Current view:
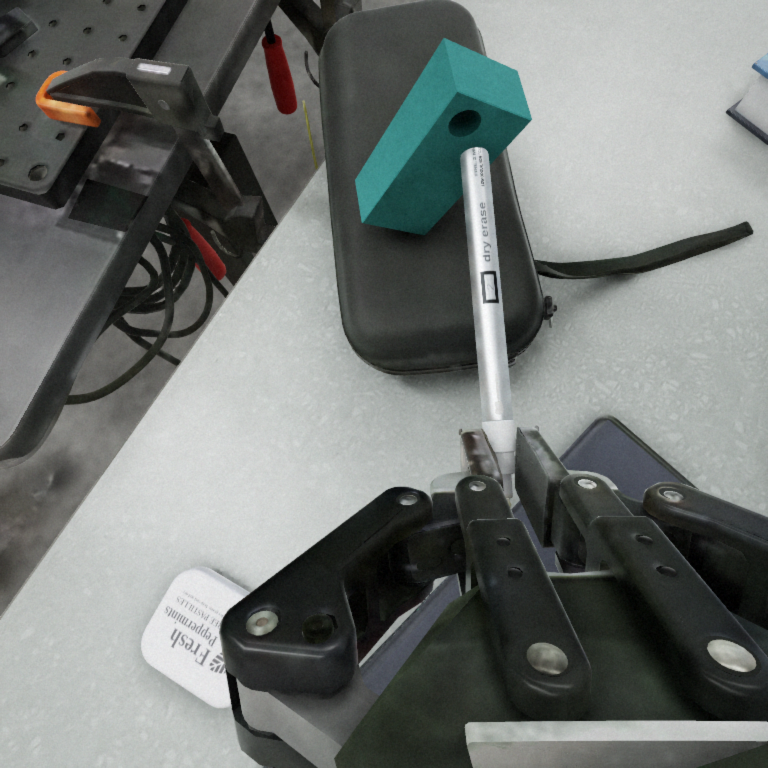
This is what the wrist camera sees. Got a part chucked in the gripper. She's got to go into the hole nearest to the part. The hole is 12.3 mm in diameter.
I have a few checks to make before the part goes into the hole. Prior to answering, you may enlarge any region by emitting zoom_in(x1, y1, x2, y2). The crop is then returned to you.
zoom_in(380, 80, 560, 260)
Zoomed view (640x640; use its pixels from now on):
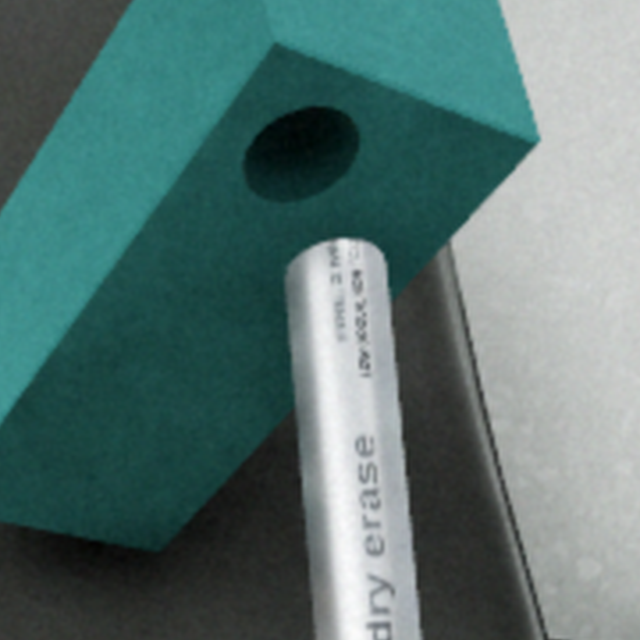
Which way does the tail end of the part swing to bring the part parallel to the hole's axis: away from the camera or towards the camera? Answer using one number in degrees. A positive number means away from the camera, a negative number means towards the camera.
-8
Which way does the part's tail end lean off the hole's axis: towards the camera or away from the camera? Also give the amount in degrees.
Away, 8°
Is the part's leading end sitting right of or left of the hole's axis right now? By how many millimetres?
Right, 0.6 mm
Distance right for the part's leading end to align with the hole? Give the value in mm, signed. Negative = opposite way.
-0.6
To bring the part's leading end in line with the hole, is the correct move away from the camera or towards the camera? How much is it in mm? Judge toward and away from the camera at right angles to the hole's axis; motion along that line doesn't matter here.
Towards, 2.7 mm
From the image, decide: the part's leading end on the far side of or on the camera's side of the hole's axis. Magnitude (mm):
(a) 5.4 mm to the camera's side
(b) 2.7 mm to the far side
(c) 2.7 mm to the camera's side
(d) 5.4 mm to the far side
b
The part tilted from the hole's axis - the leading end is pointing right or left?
Right
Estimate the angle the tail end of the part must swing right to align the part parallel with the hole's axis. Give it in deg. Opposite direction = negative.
+8
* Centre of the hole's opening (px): x=301, y=155
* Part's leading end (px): x=334, y=264
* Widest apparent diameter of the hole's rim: 124 px
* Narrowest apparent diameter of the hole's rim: 86 px
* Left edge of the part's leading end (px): x=284, y=276
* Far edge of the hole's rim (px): x=311, y=197
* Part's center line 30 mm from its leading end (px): x=359, y=539
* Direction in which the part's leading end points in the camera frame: [-0.06, -0.99, 0.12]
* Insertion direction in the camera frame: [-0.15, -0.95, 0.29]
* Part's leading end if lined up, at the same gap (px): x=324, y=248
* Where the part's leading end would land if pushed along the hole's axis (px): x=311, y=172
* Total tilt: 11°
